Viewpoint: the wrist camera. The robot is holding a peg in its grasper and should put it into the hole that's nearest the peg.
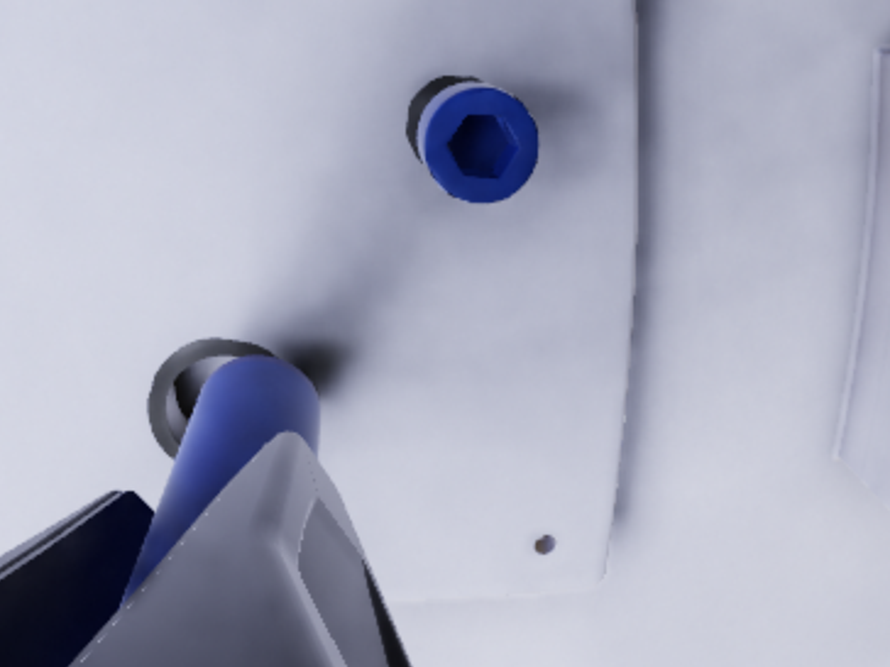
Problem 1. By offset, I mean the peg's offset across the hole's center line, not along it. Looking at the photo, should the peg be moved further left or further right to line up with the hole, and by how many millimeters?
Further left, 4.1 mm
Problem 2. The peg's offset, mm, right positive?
4.1 mm
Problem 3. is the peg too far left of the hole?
no
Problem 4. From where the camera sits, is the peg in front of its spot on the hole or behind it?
in front
